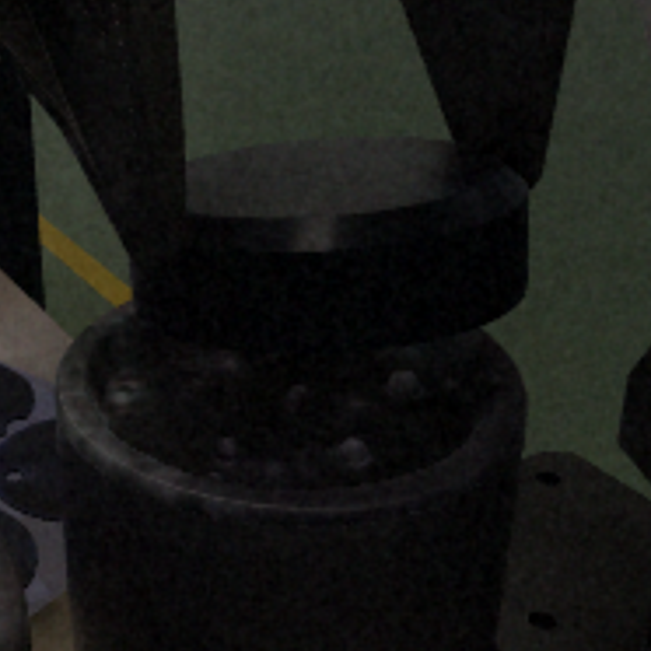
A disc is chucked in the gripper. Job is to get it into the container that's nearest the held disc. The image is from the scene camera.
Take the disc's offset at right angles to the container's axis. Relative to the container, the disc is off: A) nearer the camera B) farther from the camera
B

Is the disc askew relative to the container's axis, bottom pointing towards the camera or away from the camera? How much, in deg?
Towards, 9°

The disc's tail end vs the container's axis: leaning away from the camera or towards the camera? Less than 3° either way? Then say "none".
Away

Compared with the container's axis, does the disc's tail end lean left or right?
Left

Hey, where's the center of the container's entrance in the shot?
(283,369)

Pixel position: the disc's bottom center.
(322,286)

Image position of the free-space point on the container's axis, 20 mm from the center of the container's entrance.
(286,254)

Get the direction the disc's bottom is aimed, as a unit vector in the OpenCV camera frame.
[0.12, 0.94, 0.32]

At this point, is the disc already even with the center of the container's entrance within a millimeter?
No

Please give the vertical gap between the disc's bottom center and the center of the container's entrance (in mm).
13.1 mm

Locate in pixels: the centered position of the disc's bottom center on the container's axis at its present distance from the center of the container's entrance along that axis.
(285,295)

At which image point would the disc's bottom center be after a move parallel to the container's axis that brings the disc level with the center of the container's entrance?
(319,360)
